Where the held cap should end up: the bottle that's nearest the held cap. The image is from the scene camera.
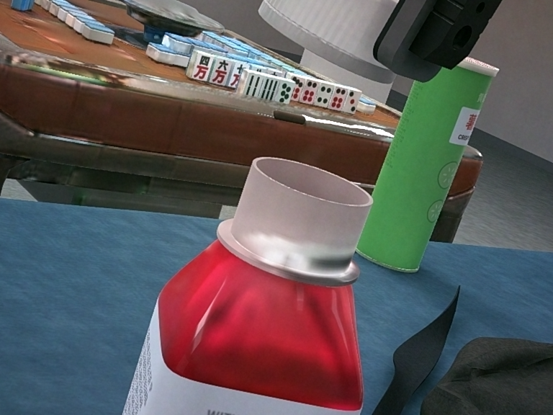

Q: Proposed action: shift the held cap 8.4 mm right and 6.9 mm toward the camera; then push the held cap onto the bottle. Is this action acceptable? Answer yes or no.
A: No. Swing the held cap's upper end 10° left and 4° away from the camera, pivoting on its bottom. Then make that move, and slide it straight on.
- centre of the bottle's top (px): [313, 180]
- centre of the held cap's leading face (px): [325, 46]
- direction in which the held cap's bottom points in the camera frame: [-0.46, 0.83, 0.31]
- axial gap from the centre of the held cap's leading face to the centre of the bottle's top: 34.0 mm
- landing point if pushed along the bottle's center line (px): [285, 165]
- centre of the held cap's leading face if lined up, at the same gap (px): [355, 58]
